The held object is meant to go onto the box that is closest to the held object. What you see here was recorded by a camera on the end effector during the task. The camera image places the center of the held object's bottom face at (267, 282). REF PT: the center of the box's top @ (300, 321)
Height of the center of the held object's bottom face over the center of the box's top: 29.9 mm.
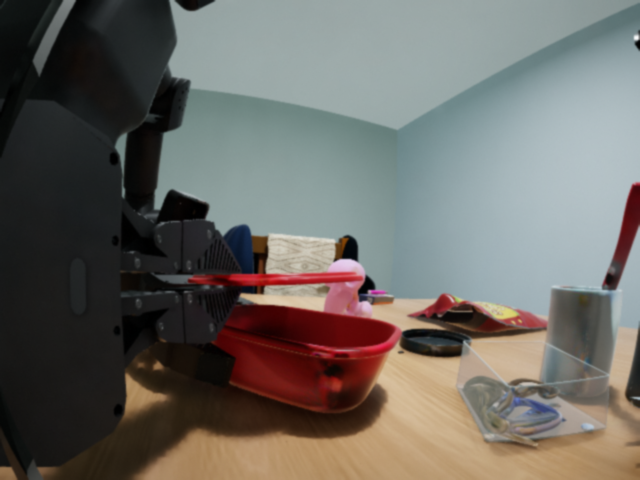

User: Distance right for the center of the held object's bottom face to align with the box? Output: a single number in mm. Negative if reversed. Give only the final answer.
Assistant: 28.8
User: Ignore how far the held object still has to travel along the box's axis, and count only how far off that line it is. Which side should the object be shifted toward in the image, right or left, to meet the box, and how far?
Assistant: Right, 28.8 mm
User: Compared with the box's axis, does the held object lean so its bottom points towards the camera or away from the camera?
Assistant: Towards
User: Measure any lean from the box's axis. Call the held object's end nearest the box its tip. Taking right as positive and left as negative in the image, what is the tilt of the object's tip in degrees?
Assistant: 6°
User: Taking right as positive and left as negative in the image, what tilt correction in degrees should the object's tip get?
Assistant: -6°
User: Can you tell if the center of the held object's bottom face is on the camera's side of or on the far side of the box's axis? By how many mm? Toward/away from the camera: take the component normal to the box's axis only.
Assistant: Hard to tell from this view: probably between 6.0 mm to the camera's side and 10.0 mm to the far side. A closer look or another angle would help.
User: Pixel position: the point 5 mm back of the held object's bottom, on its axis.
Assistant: (267, 276)
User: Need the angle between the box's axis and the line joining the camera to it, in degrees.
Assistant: 78 deg
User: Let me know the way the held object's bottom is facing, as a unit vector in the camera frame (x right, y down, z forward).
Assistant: [0.03, 0.99, -0.11]
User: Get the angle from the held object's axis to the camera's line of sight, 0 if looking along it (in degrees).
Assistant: 89 deg
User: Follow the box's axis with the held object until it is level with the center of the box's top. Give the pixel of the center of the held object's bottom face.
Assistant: (265, 317)
